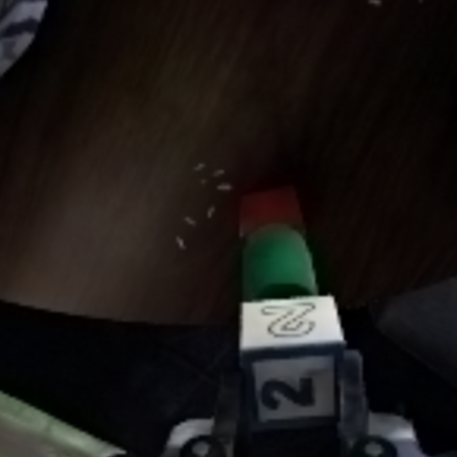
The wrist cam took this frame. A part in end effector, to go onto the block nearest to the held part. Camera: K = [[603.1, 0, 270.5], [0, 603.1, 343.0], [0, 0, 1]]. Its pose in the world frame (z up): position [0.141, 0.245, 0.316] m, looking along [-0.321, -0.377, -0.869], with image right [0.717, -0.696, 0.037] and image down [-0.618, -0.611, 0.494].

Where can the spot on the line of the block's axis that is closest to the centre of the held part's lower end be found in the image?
[284, 334]

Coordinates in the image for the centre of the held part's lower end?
[290, 337]

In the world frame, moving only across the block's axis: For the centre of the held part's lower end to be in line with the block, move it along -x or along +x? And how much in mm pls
0 mm

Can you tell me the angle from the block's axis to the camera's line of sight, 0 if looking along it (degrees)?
27

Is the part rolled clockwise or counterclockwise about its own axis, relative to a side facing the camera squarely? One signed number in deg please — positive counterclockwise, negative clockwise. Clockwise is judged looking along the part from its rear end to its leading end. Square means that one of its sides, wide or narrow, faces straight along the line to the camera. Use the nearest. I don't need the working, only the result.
-1

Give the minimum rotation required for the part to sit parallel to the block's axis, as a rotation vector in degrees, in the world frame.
[0, 2, 0]

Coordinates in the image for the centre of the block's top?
[282, 318]

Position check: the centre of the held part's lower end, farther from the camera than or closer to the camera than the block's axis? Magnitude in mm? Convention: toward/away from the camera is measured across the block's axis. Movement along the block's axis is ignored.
2 mm farther

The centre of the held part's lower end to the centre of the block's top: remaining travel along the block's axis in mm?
12 mm

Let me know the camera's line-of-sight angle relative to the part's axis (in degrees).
31

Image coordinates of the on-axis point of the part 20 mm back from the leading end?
[293, 369]

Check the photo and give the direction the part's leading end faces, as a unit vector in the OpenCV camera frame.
[-0.02, -0.51, 0.86]

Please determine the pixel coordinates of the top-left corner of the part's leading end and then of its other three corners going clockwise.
[241, 301], [333, 294], [335, 370], [250, 377]

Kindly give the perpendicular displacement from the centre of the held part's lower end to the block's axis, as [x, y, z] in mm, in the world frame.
[-0.5, 2.3, 0.0]

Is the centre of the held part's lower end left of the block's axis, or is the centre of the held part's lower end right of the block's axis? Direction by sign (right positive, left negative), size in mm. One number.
2
